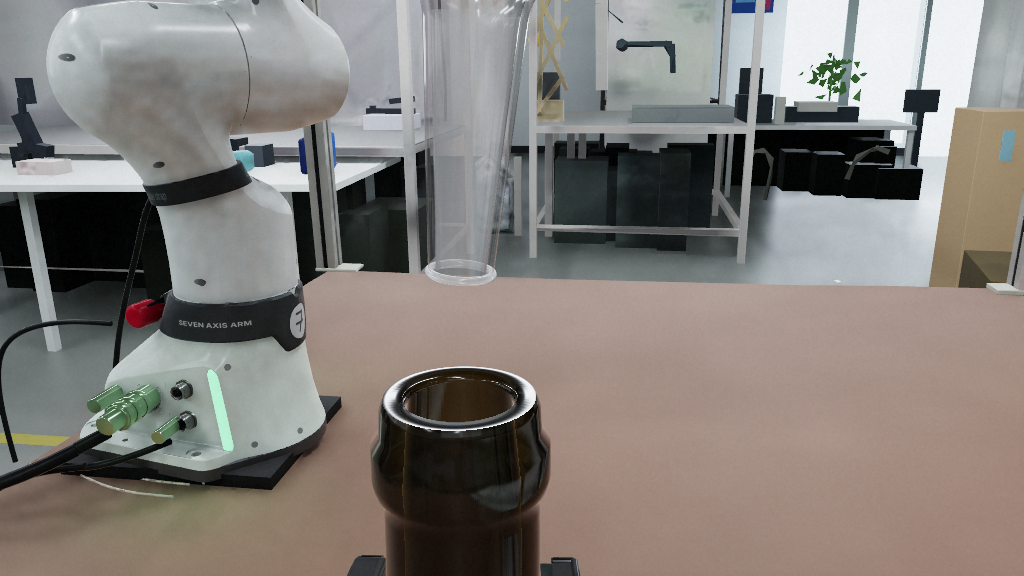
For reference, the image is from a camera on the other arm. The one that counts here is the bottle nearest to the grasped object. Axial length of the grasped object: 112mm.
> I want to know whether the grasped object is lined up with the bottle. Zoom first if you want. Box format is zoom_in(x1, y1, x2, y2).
zoom_in(270, 20, 810, 560)
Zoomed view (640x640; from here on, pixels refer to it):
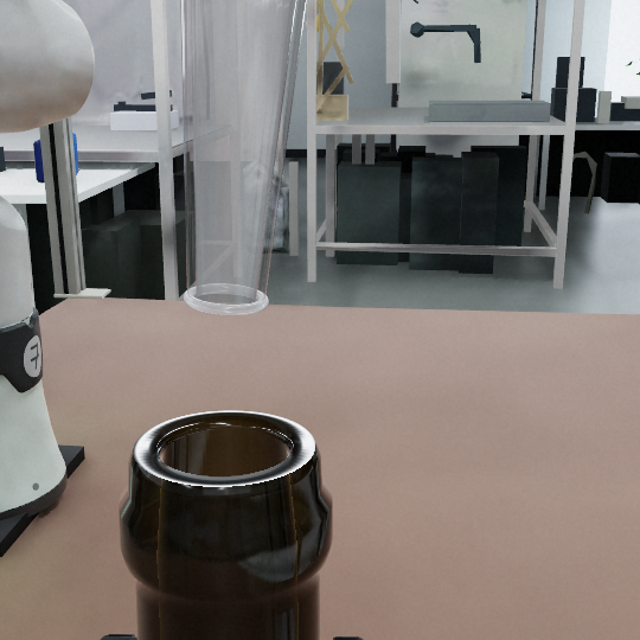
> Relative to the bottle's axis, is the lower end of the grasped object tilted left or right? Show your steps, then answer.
Lower end at (225, 304)
30 mm back along its center line: (237, 92)
If it were straight, that would be at (219, 91)
The difference has a component of 18.1 px right
At about 7.4 px/mm, that's 18.1 / 7.4 = 2.4 mm
Its back end leans asin(2.4 / 30) = 5° that way, so its lower end points left
=> Left
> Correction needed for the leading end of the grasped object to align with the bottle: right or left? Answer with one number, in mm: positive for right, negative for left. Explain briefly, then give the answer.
Lower end at (225, 304), bottle at (225, 445)
Gap along the axis ≈ 22.3 mm
Pushed straight in, it lands at (230, 446)
Its miss has a component of 4.8 px right
Scale that way ≈ 6.6 px/mm
Offset = 4.8 / 6.6 = 0.7 mm
=> -0.7
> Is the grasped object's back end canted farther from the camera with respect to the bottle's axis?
No
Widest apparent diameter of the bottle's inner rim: 133 px
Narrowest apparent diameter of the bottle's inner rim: 55 px
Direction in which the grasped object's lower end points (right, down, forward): [-0.07, 0.95, 0.30]
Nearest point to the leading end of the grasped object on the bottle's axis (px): (220, 304)
